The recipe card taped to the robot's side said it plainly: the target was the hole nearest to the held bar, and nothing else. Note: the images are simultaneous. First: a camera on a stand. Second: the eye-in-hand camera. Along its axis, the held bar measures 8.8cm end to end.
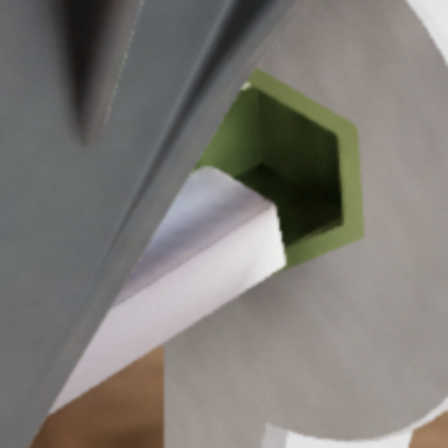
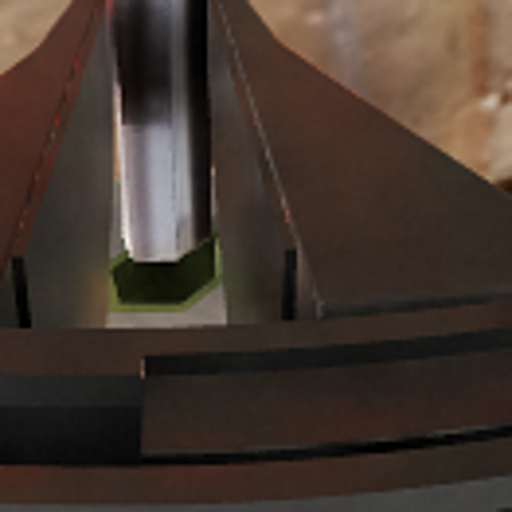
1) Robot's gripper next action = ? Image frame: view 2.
Tilt the held bar's tail end 3 deg closer to the camera, pivoting on its leading end. Move the held bar 3.4 mm closer to the camera. Then slide it straight in.
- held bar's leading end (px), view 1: (227,220)
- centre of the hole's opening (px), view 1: (256,172)
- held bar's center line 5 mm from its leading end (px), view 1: (183,246)
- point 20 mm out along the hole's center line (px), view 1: (68,267)
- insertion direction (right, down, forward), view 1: [0.60, -0.39, 0.70]
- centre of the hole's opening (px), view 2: (168,269)
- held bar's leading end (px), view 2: (168,242)
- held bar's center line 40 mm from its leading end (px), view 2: (159,26)
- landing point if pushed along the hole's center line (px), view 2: (168,254)
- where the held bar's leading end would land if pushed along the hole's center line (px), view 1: (251,208)

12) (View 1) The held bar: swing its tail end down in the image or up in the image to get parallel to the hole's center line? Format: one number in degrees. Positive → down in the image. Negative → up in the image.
-2

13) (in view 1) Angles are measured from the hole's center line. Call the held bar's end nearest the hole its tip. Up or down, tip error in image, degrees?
Up 2°
